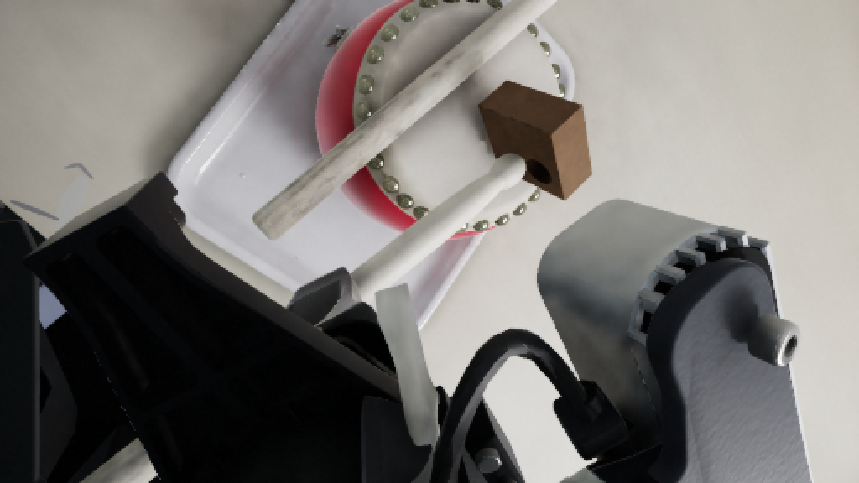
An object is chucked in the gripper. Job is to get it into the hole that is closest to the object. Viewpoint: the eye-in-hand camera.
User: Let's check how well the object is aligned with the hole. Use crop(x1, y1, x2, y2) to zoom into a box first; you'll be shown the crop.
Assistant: crop(390, 80, 560, 250)
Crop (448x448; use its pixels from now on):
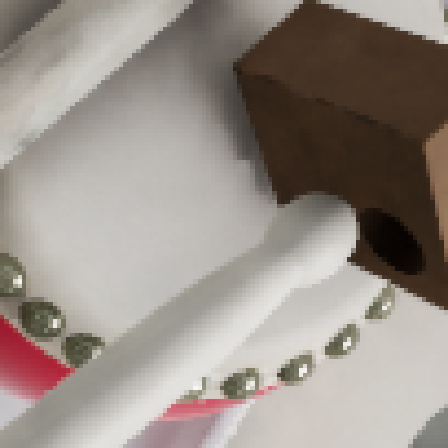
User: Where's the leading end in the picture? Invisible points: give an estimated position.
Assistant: (346, 209)
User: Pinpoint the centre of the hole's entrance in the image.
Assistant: (391, 241)
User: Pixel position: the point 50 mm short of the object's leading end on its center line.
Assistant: (142, 372)
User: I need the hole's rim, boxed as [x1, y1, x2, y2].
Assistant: [358, 207, 424, 274]
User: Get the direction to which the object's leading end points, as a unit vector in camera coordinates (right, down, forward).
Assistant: [0.74, -0.59, 0.33]
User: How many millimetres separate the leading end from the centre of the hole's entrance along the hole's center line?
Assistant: 2 mm
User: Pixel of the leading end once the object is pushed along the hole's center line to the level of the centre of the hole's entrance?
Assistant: (355, 201)
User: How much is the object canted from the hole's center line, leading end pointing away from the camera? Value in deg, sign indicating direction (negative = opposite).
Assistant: 6.8
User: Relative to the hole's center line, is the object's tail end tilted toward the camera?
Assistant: Yes
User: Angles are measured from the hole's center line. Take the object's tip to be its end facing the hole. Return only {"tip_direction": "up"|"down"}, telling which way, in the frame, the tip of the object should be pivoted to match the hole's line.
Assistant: {"tip_direction": "up"}
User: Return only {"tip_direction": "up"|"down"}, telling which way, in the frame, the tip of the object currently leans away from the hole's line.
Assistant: {"tip_direction": "down"}
